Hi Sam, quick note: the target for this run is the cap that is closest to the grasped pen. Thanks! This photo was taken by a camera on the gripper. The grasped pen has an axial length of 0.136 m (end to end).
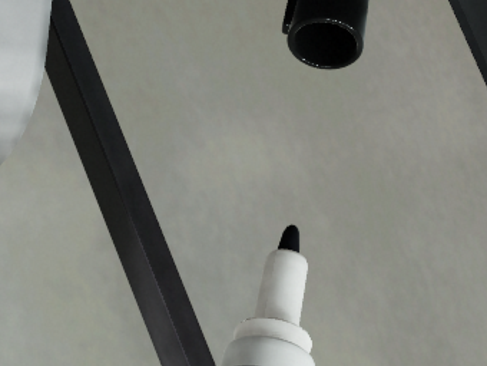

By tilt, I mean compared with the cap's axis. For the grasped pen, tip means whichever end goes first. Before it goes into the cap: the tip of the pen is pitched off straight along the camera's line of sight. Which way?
Away from the lens
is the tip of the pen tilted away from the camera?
yes
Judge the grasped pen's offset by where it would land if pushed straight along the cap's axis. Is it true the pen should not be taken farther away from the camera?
Yes
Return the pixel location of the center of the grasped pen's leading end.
(292, 225)
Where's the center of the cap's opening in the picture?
(324, 45)
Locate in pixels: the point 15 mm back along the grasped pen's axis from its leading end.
(280, 297)
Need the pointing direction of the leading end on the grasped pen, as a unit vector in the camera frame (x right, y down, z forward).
[0.21, -0.80, 0.57]
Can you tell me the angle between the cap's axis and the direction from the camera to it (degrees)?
49°
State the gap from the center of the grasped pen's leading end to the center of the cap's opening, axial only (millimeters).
34.5 mm
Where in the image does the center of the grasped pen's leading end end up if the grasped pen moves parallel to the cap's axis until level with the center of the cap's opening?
(321, 74)
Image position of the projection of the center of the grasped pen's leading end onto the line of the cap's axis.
(294, 201)
